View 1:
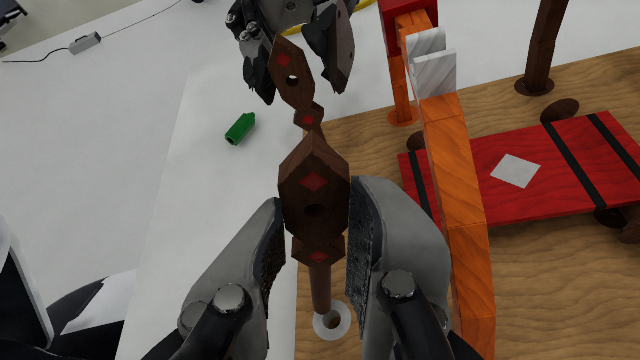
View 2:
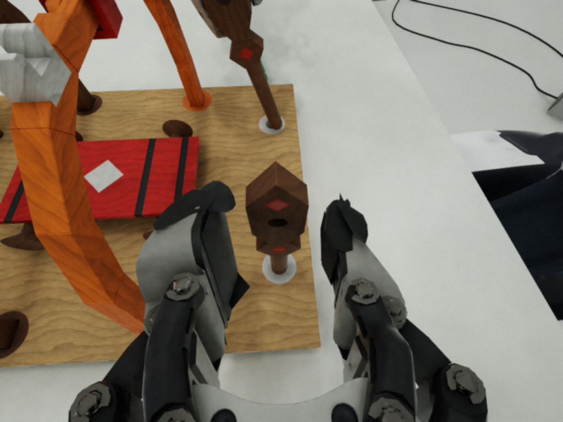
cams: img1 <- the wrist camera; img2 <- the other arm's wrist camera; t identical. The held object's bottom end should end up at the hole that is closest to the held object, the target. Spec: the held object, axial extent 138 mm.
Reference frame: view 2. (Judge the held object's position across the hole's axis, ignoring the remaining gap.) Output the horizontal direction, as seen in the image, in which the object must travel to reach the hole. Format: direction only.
left
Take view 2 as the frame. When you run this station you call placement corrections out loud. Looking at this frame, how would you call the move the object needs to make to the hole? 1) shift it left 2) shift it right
1
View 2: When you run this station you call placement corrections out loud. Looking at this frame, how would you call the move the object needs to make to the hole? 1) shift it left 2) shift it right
1
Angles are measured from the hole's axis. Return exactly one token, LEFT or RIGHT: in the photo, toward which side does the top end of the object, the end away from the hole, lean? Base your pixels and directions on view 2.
LEFT
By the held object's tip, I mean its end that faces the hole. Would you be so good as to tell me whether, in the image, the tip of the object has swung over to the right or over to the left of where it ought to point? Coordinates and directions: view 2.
It has swung 15° over to the right.
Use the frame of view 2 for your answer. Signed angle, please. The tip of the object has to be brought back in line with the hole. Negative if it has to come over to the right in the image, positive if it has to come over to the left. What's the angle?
15°
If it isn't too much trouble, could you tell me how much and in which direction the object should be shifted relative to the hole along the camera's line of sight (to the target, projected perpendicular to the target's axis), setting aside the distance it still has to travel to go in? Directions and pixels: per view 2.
6.1 mm away from the camera
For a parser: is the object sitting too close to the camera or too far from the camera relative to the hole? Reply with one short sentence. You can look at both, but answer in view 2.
It is too close to the camera.
